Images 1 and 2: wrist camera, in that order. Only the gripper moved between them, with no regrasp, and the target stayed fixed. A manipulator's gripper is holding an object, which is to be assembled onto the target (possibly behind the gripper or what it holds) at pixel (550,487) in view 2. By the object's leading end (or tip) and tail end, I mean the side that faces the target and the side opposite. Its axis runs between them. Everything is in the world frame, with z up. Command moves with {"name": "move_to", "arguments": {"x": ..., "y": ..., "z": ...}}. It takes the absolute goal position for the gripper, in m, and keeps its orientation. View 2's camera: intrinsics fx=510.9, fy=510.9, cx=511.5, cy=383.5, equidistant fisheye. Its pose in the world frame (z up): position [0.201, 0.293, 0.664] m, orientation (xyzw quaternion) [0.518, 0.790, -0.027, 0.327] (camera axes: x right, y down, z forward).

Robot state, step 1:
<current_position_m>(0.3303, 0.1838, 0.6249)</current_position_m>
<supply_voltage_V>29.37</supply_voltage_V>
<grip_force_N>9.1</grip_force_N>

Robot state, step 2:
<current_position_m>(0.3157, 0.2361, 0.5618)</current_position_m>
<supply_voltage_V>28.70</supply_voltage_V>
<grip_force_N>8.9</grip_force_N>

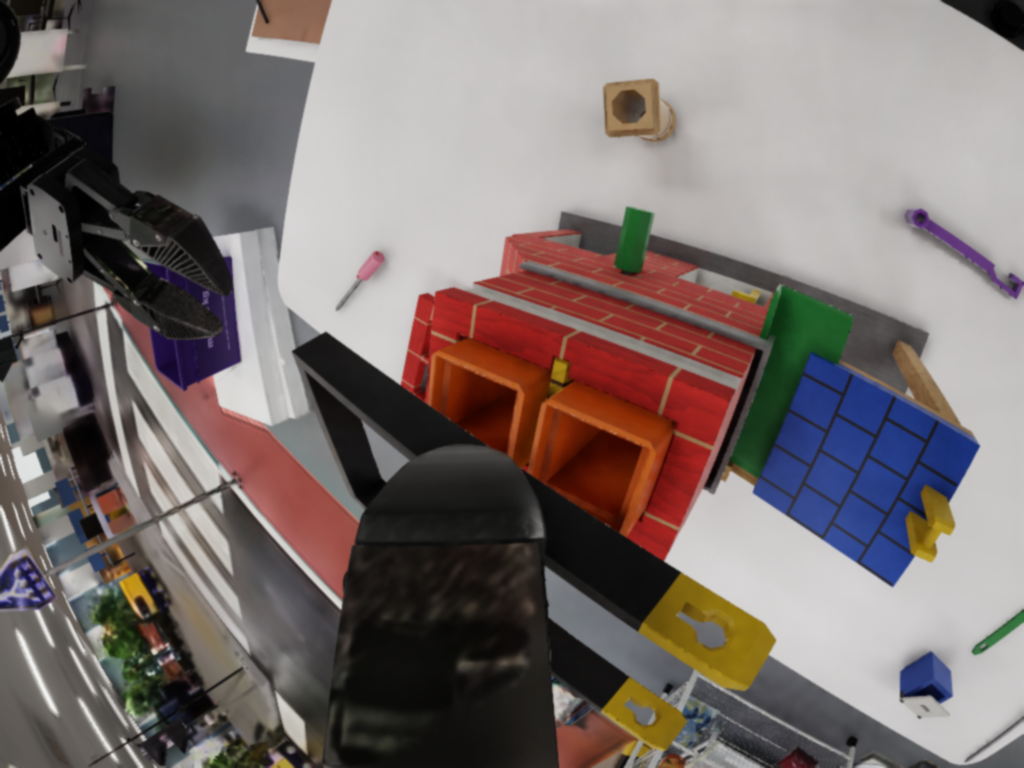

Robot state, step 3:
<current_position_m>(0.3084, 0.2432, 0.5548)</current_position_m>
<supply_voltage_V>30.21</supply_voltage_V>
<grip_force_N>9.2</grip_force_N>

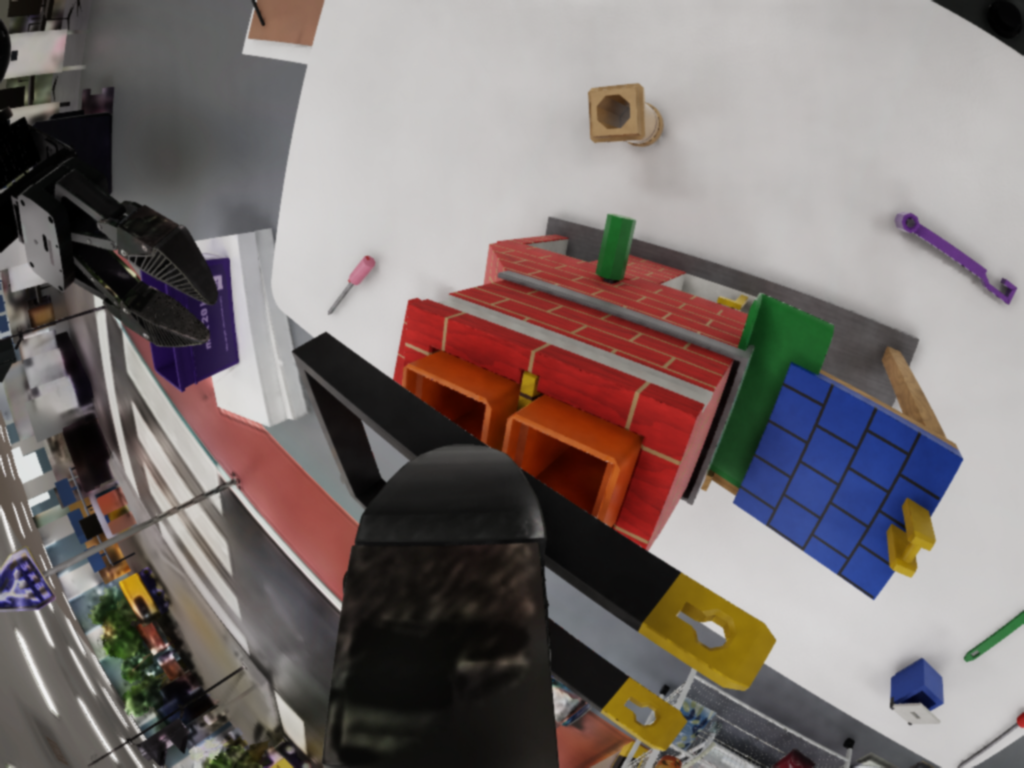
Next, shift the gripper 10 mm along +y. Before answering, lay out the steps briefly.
Now at (0.3084, 0.2432, 0.5548)
Move by (0.0000, 0.0100, 0.0000)
x: 0.3084 + 0.0000 = 0.3084
y: 0.2432 + 0.0100 = 0.2532
z: 0.5548 + 0.0000 = 0.5548
So: {"name": "move_to", "arguments": {"x": 0.3084, "y": 0.2532, "z": 0.5548}}

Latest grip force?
9.2 N

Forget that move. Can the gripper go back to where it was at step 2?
{"name": "move_to", "arguments": {"x": 0.3157, "y": 0.2361, "z": 0.5618}}

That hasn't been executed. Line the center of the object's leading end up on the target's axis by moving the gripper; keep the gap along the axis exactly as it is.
{"name": "move_to", "arguments": {"x": 0.3088, "y": 0.2437, "z": 0.5548}}
